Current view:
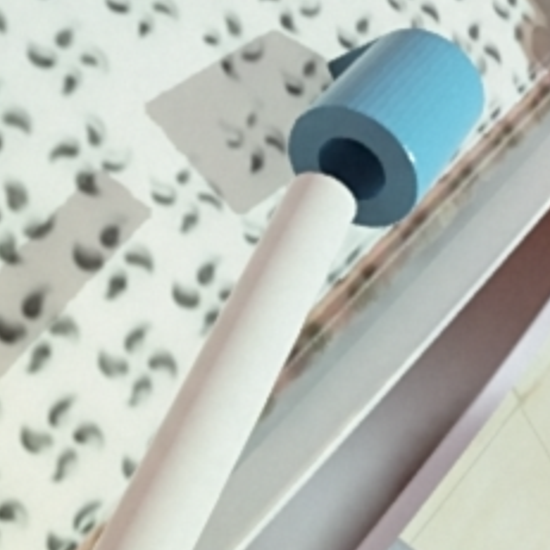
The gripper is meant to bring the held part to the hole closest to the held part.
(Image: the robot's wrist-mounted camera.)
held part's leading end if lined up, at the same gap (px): (316, 209)
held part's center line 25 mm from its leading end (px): (280, 280)
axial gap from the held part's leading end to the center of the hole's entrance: 17.9 mm

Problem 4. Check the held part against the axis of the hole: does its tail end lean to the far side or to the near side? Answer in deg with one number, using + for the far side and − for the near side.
3

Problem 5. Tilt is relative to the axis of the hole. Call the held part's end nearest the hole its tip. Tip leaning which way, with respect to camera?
Toward the camera.
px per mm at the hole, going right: 4.4
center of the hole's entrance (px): (351, 169)
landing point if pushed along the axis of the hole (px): (356, 158)
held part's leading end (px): (322, 199)

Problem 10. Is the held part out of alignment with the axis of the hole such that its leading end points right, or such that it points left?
left

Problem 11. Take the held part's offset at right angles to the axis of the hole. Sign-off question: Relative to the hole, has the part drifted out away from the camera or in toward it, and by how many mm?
In toward the camera, 3.6 mm

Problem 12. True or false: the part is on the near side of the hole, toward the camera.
True
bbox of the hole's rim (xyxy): [318, 137, 385, 200]
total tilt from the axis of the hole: 11 degrees
